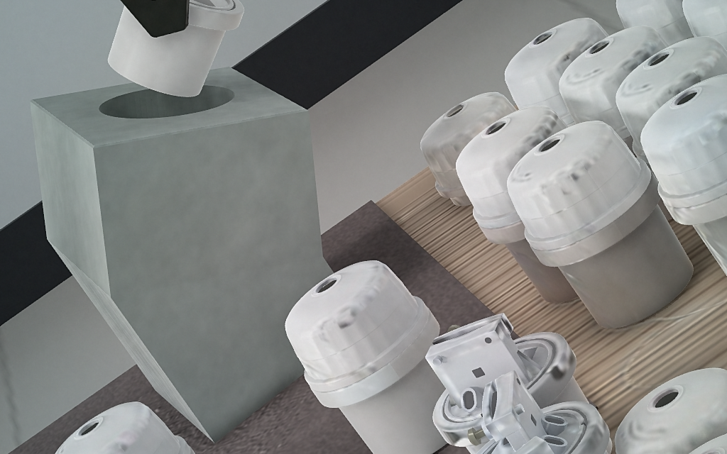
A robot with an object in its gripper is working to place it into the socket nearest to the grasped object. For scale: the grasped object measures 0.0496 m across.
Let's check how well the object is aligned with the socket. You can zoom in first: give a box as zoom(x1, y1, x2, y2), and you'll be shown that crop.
zoom(20, 0, 320, 300)
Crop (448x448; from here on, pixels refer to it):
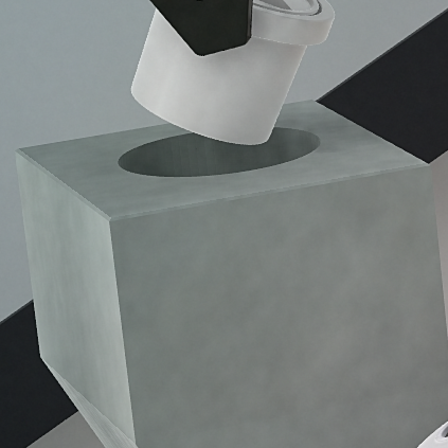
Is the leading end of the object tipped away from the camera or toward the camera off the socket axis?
Away
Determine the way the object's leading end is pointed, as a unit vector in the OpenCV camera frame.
[-0.35, 0.89, 0.30]
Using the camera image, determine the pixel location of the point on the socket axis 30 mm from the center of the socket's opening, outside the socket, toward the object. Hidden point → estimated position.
(207, 42)
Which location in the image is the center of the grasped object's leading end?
(199, 113)
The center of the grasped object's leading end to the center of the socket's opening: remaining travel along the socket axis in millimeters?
10.9 mm
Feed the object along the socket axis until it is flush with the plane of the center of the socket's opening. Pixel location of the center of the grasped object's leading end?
(204, 152)
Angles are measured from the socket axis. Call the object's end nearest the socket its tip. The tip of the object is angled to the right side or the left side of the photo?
It is angled to the left side.
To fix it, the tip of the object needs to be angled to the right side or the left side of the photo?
It needs to be angled to the right side.
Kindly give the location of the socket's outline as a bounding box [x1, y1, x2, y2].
[117, 127, 320, 176]
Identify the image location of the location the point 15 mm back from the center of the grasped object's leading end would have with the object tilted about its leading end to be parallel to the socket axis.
(193, 59)
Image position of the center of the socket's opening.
(219, 151)
